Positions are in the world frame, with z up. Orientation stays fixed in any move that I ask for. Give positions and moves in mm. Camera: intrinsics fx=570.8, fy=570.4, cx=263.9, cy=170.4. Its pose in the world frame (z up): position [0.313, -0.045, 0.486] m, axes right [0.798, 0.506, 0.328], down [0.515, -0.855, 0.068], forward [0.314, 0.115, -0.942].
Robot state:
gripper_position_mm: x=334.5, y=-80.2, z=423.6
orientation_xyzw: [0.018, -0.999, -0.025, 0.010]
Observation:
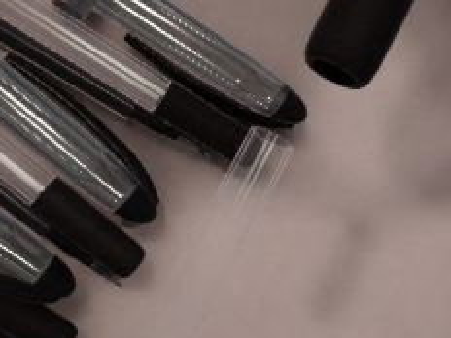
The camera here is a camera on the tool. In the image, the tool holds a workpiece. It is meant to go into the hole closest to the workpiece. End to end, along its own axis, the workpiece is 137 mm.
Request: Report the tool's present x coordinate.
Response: 334.5 mm

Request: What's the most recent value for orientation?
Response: [0.018, -0.999, -0.025, 0.010]

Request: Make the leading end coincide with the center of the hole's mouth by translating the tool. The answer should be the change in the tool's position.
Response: x=2.6, y=11.1, z=0.0
